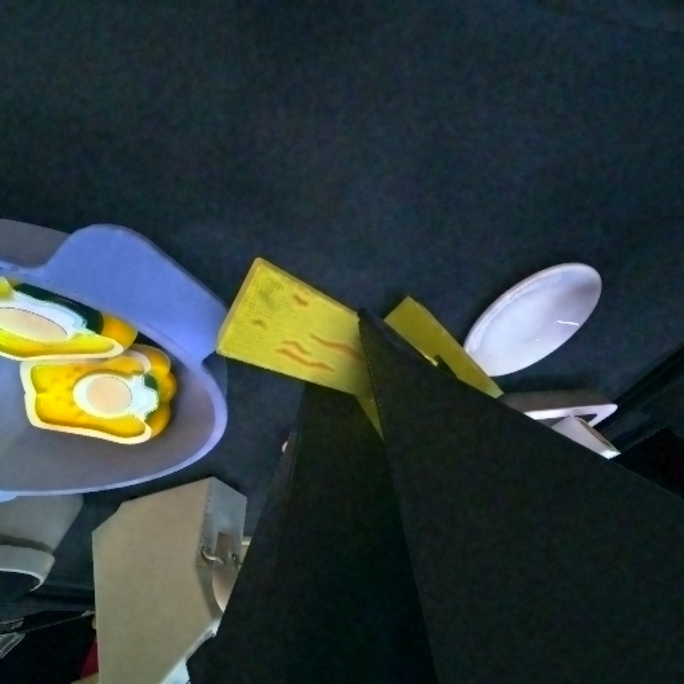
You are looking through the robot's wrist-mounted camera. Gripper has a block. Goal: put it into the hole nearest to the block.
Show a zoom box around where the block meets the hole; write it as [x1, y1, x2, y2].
[200, 160, 510, 470]
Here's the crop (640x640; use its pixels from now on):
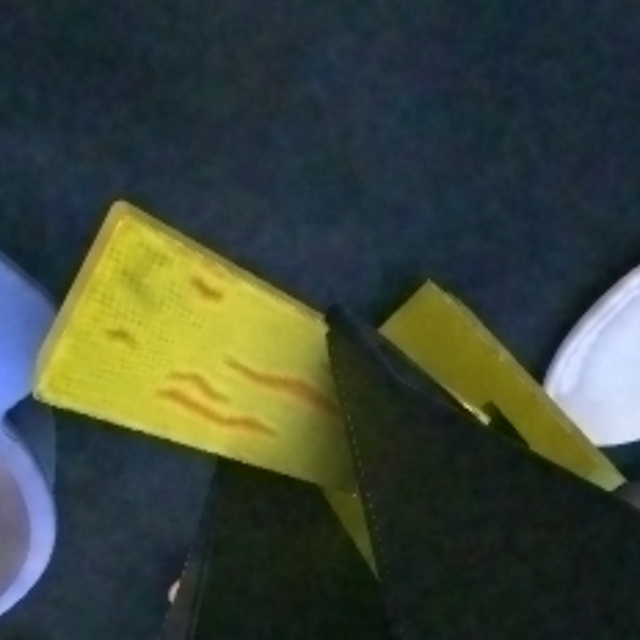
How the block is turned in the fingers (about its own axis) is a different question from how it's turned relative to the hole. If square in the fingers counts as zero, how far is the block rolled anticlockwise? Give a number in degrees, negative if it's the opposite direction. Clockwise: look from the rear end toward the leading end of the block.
15
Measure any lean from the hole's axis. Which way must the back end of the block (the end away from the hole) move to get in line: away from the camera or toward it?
Toward it
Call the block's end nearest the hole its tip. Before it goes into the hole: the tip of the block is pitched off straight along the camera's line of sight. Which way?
Toward the lens
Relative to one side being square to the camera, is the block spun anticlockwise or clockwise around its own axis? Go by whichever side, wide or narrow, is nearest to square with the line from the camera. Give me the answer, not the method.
Clockwise
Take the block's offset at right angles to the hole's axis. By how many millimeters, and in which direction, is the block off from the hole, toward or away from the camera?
2.5 mm away from the camera
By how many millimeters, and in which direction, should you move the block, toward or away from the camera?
2.5 mm toward the camera
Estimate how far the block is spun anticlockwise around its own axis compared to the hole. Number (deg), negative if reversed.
14
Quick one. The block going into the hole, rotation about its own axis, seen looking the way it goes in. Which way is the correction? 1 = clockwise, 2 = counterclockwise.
1
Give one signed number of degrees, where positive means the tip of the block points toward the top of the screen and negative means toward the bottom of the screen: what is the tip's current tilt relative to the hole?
-4
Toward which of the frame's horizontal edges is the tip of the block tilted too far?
Toward the bottom edge
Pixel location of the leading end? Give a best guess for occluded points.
[437, 452]
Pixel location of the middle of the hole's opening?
[458, 461]
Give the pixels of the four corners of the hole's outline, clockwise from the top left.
[397, 473], [490, 399], [530, 446], [426, 521]
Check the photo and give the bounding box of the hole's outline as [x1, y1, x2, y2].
[397, 399, 530, 521]
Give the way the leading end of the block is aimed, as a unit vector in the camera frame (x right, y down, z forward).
[0.76, 0.35, 0.55]
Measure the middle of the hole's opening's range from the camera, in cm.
10.9 cm
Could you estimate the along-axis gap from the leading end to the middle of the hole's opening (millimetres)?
5.0
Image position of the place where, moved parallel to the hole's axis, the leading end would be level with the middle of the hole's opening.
[448, 456]
